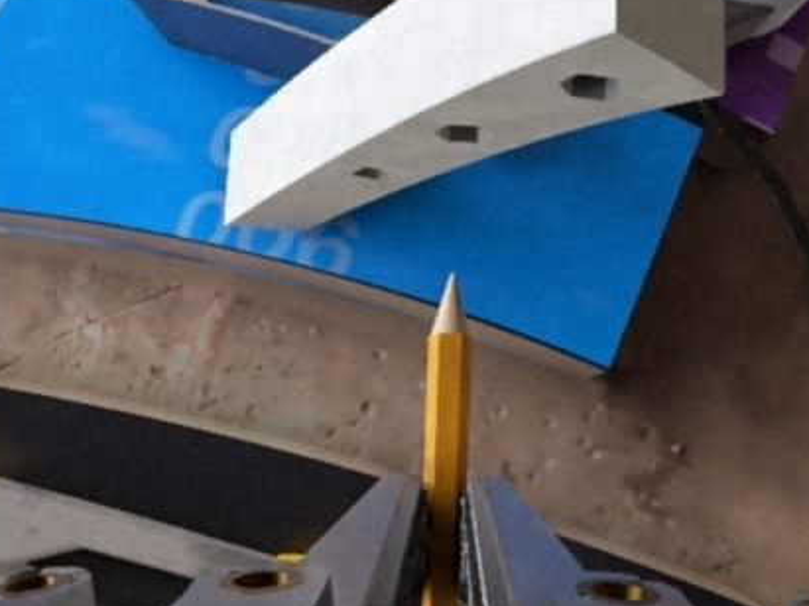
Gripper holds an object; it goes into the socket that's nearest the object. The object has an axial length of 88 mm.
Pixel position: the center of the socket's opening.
(463, 134)

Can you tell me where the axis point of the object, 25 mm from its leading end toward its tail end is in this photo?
(448, 407)

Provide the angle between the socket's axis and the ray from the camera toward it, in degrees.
68

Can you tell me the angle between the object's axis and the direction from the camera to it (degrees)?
74

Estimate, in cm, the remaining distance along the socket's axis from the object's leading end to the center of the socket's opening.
2.86 cm

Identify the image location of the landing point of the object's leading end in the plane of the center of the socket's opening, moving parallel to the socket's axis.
(462, 130)

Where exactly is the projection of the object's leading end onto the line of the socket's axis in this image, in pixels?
(454, 275)

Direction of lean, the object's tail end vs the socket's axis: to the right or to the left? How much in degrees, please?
1° right

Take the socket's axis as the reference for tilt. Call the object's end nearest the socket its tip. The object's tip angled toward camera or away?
away

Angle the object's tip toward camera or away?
toward

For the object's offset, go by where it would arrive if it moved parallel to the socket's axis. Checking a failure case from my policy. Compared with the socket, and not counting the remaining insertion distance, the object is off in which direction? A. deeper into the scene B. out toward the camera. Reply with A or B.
B

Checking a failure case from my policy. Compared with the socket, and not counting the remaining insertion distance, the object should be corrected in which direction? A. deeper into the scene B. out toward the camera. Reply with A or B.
A

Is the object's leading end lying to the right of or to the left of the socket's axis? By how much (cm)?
0.02 cm left

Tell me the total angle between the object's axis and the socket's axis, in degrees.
5

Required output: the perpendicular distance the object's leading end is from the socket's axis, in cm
0.18
